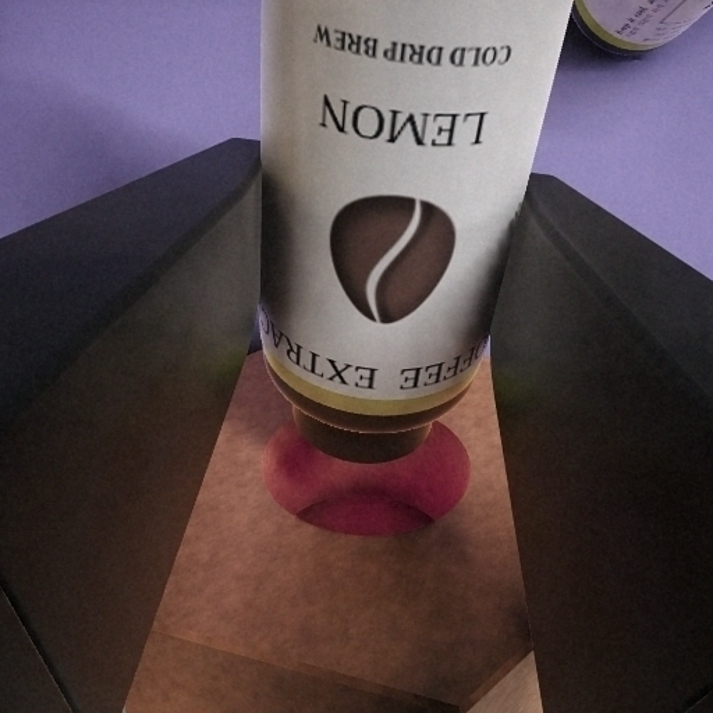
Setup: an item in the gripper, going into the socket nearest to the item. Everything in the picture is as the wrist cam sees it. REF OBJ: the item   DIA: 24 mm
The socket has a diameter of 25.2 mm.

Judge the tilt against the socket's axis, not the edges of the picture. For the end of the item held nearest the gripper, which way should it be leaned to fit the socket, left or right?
left

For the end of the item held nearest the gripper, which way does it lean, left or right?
right

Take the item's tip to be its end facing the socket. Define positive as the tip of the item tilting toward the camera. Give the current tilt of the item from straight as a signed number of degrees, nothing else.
-9

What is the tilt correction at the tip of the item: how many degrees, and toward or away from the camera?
9° toward the camera
